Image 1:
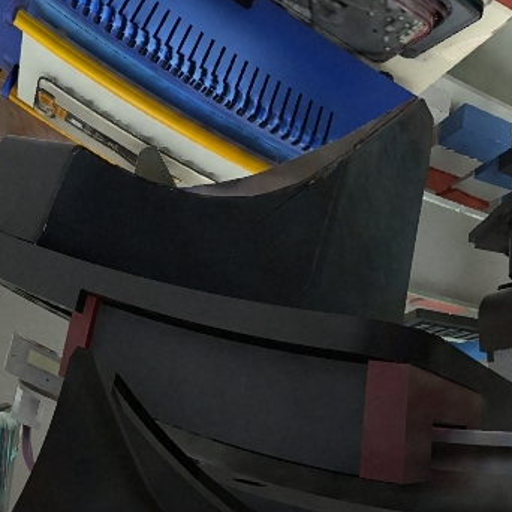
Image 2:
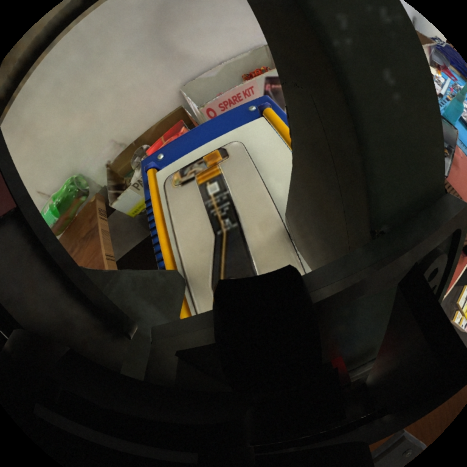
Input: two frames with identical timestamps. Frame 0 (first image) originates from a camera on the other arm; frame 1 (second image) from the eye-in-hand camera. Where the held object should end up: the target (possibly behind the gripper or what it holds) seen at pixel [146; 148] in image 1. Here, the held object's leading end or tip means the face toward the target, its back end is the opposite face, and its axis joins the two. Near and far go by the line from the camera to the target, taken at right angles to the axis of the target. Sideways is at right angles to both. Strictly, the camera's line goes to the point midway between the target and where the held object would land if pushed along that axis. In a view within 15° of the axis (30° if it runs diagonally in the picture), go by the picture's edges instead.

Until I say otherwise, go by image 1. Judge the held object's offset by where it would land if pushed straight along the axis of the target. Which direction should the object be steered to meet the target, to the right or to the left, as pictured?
It should be steered to the right.

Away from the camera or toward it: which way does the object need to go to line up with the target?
toward

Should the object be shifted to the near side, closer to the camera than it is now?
Yes
